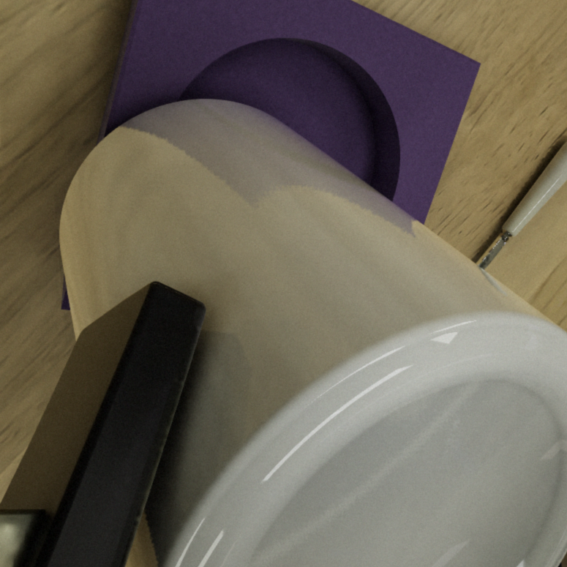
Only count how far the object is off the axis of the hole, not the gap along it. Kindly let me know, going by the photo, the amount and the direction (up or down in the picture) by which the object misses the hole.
Down, 16.2 mm
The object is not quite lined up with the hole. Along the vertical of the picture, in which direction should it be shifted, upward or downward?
Upward
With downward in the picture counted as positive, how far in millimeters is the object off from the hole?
+16.2 mm
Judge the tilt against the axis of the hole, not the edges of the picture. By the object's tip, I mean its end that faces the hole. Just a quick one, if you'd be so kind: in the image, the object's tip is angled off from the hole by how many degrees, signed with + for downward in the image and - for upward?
-2.0°
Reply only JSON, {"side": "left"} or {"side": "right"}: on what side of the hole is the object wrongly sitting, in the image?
{"side": "left"}
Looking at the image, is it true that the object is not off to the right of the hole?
Yes
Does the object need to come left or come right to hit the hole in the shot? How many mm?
Right, 29.6 mm
